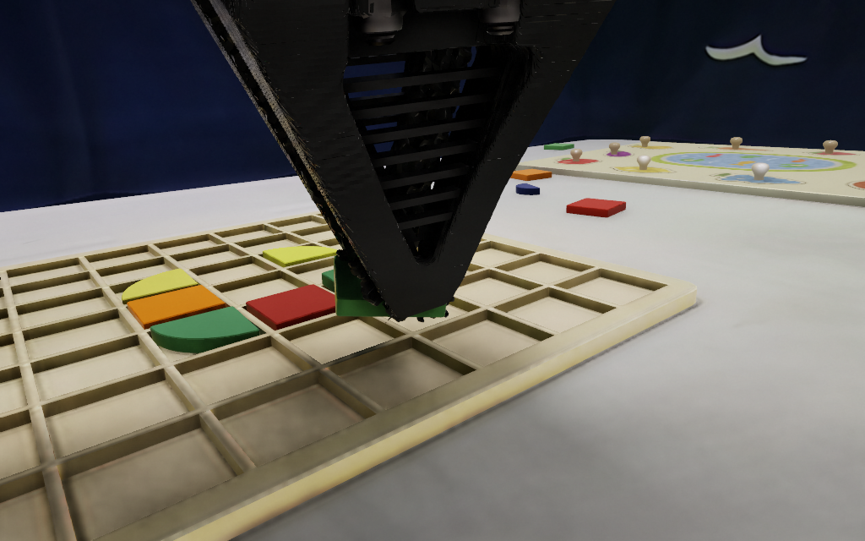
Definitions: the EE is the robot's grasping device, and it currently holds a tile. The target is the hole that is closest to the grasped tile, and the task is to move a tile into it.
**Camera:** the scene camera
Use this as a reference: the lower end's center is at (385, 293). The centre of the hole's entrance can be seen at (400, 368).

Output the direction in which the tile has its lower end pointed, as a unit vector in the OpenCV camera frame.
[-0.11, 0.91, 0.39]
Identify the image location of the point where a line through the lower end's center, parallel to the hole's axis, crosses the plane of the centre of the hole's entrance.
(390, 357)
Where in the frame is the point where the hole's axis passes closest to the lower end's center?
(395, 301)
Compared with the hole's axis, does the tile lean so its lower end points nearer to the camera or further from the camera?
Further
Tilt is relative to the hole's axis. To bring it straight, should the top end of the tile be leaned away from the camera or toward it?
Lean it 6 degrees away from the camera.
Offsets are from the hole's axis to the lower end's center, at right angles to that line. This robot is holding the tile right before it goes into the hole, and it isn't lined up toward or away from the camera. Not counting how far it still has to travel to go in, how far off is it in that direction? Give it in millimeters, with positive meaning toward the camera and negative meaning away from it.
-6.8 mm
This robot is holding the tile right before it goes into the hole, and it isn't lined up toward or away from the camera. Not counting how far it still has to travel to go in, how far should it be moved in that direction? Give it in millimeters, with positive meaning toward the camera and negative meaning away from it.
+6.8 mm
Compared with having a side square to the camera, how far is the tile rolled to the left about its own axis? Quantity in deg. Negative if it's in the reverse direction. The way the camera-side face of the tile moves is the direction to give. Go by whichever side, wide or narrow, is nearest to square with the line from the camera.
-8
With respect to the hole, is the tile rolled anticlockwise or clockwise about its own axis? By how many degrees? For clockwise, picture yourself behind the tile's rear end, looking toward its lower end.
Clockwise, 28°
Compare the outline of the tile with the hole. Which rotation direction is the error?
Clockwise
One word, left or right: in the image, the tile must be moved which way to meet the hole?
right
